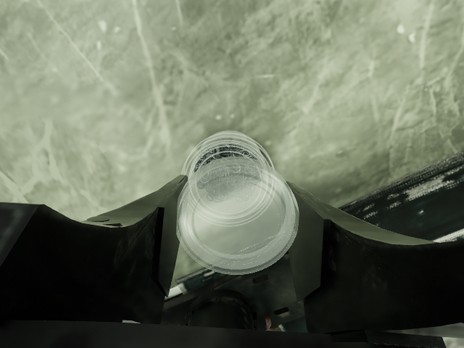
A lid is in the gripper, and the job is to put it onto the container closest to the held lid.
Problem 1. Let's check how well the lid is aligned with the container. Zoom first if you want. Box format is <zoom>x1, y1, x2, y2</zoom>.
<zoom>150, 140, 340, 330</zoom>
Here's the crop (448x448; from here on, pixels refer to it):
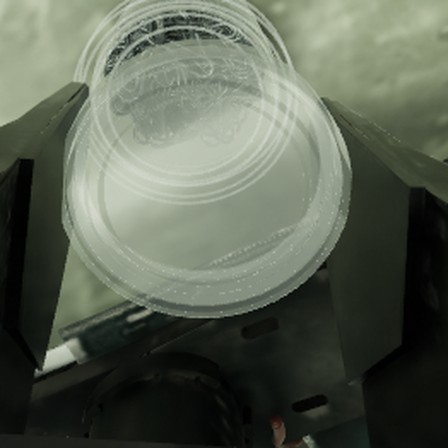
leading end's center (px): (203, 169)
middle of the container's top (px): (185, 104)
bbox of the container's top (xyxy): [92, 12, 278, 188]
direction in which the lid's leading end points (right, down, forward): [0.00, -0.30, 0.95]
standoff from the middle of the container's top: 27.9 mm
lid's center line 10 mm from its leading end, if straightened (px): (203, 191)
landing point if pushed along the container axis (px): (201, 122)
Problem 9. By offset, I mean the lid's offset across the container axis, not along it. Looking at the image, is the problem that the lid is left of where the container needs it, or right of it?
It's right of it.
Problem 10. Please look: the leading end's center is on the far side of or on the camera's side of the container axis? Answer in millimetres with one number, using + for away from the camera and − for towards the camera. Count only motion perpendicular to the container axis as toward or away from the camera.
+4.9
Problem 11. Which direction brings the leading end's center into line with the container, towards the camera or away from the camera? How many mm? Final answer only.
4.9 mm towards
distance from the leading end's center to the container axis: 6.5 mm
